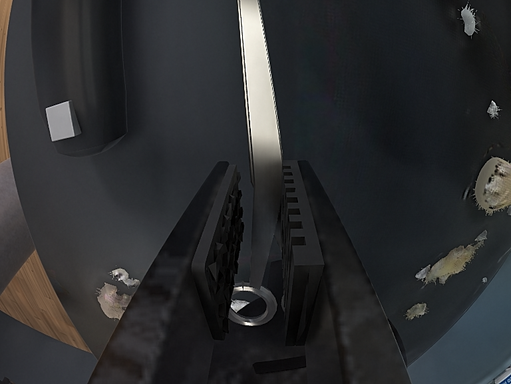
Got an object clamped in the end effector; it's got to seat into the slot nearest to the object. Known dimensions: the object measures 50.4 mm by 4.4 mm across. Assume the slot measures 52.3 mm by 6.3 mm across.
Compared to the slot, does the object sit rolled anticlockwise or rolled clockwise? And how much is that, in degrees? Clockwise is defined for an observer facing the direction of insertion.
Clockwise, 6 deg
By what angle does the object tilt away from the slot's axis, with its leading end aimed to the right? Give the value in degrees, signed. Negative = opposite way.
0
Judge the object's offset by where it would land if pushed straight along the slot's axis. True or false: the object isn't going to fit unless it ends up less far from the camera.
True
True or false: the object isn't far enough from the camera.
False
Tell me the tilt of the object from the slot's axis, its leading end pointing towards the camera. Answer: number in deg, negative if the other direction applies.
1
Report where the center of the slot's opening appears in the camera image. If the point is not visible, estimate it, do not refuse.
(308,360)
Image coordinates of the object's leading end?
(280,323)
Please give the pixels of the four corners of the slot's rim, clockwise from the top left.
(250,362), (359,342), (363,353), (251,374)
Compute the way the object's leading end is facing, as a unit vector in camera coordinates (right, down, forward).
[0.12, 0.89, 0.45]
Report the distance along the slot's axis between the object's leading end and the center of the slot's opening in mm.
11.7 mm
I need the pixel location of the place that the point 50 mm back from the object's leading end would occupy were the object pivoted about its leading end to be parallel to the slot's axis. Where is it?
(273,241)
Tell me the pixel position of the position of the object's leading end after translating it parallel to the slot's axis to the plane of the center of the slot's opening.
(281,334)
